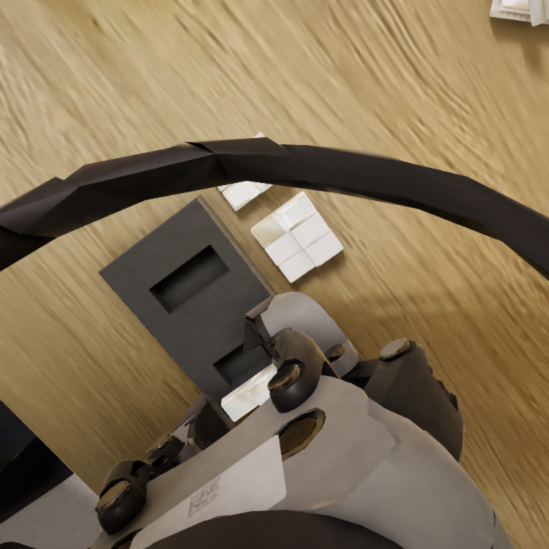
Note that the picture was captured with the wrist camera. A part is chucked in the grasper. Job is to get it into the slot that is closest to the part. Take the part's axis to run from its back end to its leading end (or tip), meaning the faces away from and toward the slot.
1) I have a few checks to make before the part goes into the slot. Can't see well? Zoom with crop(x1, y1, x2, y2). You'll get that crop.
crop(150, 310, 350, 510)
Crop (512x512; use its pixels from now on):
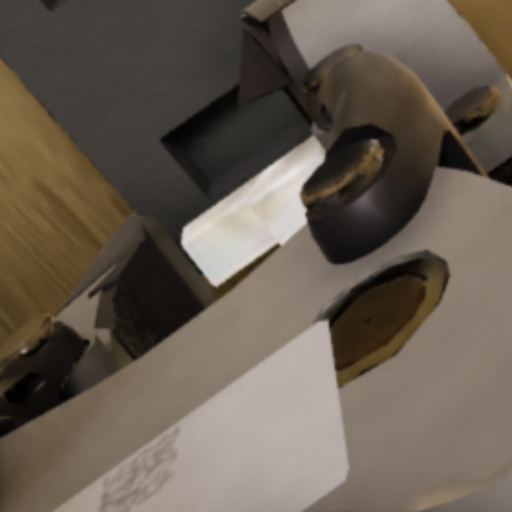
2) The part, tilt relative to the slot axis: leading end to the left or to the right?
Left
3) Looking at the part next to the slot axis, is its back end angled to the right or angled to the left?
Right
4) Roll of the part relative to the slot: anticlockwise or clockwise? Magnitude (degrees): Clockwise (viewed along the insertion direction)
1° clockwise
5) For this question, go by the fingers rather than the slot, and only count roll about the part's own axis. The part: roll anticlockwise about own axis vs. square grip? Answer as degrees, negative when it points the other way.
-1
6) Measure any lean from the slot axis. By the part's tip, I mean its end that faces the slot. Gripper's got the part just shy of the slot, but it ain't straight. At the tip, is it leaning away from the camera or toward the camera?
Away
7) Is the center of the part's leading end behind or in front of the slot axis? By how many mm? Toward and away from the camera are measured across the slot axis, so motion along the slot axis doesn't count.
11 mm behind
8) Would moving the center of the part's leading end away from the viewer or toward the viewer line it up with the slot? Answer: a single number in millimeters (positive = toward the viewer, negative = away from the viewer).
11
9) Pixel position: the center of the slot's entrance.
(259, 118)
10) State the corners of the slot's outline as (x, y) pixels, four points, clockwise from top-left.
(158, 139), (311, 33), (360, 96), (209, 200)
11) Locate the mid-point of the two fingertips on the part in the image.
(267, 205)
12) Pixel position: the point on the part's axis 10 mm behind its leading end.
(267, 228)
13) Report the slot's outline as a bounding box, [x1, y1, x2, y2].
[158, 33, 360, 200]
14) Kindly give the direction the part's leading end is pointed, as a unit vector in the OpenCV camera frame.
[-0.07, -0.14, 0.99]
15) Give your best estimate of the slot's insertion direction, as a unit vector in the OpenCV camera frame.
[-0.03, -0.26, 0.96]
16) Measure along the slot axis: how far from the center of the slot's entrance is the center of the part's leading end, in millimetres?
6 mm
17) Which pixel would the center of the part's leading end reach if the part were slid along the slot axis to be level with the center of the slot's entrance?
(266, 184)
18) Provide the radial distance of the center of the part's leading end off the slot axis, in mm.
12
